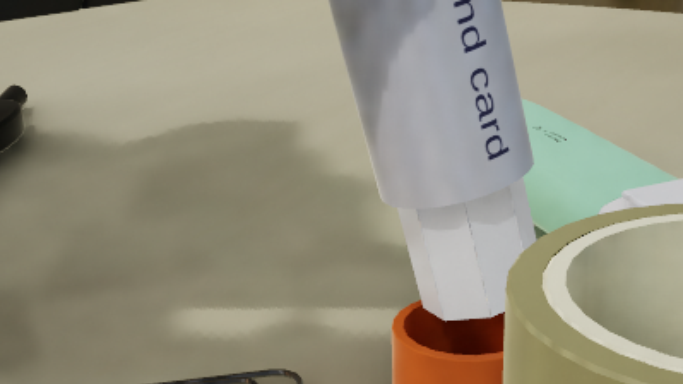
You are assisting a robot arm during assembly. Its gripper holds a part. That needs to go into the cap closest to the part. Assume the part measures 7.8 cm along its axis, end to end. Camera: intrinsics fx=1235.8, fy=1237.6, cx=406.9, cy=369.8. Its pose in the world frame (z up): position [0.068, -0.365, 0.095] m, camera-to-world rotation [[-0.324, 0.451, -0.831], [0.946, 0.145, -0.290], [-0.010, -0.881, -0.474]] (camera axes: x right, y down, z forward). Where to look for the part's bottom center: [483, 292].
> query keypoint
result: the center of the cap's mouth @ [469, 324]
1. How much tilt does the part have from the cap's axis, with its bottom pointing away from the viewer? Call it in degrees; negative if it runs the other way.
-1
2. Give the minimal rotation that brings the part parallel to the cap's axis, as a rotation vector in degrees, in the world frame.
[-13, -3, 0]
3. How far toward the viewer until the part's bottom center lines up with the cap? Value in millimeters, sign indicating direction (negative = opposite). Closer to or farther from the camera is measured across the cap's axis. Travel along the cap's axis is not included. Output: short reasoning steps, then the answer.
Bottom at [483, 292], cap at [469, 324]
Gap along the axis ≈ 5.0 mm
Pushed straight in, it lands at [483, 325]
Its miss has a component of 1.0 px toward the viewer
Scale that way ≈ 3.2 px/mm
Offset = 1.0 / 3.2 = 0.3 mm
Answer: -0.3
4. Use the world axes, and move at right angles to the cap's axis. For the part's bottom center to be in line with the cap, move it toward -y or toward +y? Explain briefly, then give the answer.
Move to the right ≈ -1.9 mm, along [-0.27, 0.96, 0.00]
Move away from the viewer ≈ 0.3 mm, along [-0.96, -0.27, 0.00]
y: -1.9 × 0.96 + 0.3 × -0.27 = -1.9 mm
Answer: -y
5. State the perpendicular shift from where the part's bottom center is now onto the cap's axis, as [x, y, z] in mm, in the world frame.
[0.2, -1.9, 0.0]
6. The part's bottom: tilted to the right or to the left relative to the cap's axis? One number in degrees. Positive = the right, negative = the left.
13
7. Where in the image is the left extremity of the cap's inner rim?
[402, 323]
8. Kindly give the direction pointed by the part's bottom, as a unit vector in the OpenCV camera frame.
[0.24, 0.87, 0.44]
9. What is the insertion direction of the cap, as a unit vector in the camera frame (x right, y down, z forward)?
[0.01, 0.88, 0.47]
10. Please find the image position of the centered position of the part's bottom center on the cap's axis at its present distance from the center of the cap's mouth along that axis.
[469, 291]
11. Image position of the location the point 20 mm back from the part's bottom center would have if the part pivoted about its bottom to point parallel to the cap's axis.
[486, 150]
